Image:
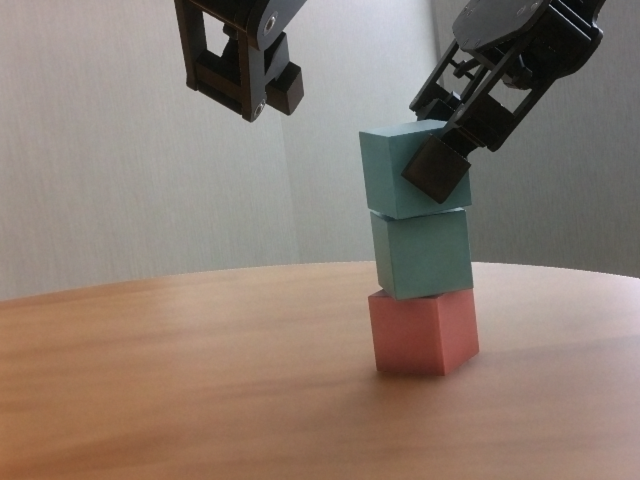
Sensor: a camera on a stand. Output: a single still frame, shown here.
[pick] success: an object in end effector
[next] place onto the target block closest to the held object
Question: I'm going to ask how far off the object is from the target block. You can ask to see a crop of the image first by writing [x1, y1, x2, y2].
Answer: [360, 130, 550, 320]
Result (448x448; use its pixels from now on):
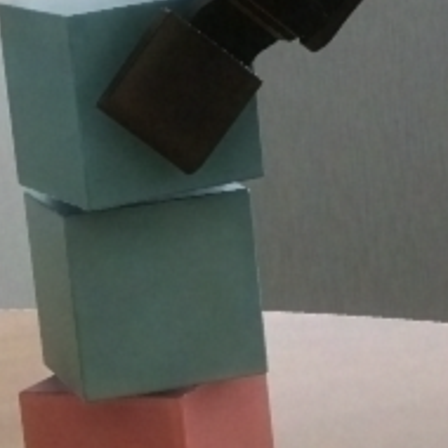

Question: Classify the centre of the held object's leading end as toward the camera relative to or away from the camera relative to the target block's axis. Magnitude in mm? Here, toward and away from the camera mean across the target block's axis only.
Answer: Can't tell exactly from this view: probably between 11.0 mm toward and 1.0 mm toward. A closer look or another angle would help.

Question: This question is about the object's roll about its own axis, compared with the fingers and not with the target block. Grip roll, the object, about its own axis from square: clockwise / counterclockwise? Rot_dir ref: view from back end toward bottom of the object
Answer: Counterclockwise

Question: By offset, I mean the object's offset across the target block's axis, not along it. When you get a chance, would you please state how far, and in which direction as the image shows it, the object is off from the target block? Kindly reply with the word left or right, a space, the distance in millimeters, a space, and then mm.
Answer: right 1.1 mm

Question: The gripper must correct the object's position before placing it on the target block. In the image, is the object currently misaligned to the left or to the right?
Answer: To the right

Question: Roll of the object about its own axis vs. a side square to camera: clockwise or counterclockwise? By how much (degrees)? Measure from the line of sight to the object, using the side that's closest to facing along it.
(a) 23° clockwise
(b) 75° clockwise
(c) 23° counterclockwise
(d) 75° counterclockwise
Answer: c

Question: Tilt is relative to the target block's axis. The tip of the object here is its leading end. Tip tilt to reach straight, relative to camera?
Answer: 2° toward the camera.

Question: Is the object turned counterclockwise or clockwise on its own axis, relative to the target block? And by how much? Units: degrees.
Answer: Counterclockwise, 9°

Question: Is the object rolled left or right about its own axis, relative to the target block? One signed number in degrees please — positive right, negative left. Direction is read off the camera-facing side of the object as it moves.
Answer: 9
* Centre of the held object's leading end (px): [139, 181]
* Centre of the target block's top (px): [132, 189]
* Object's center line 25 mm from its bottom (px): [121, 26]
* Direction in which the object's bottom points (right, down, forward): [0.13, 0.97, 0.21]
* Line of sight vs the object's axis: 79°
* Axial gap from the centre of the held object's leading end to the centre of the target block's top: 1.7 mm
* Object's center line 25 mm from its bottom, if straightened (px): [121, 25]
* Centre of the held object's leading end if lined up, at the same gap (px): [131, 178]
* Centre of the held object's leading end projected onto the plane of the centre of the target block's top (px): [140, 192]
